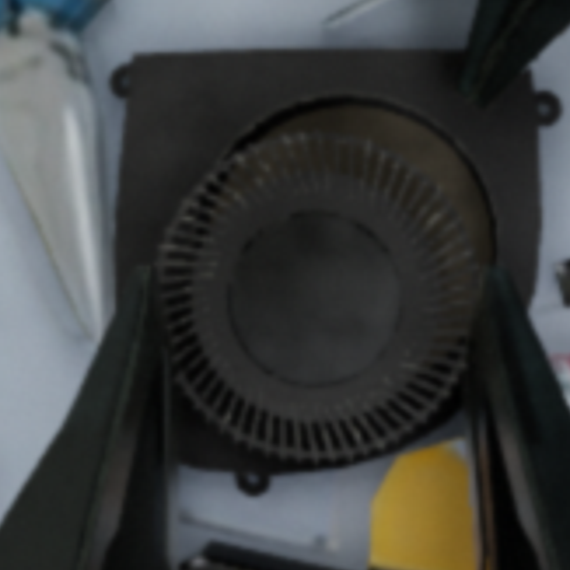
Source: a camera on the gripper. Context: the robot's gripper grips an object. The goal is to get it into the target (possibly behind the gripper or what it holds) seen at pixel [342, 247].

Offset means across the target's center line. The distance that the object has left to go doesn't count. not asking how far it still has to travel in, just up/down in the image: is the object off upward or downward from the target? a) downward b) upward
a
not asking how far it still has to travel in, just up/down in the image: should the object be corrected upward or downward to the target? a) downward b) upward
b
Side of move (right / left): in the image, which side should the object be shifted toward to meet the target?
Right
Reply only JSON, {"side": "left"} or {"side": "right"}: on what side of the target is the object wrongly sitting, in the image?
{"side": "left"}
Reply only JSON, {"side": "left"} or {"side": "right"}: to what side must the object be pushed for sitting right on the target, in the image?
{"side": "right"}
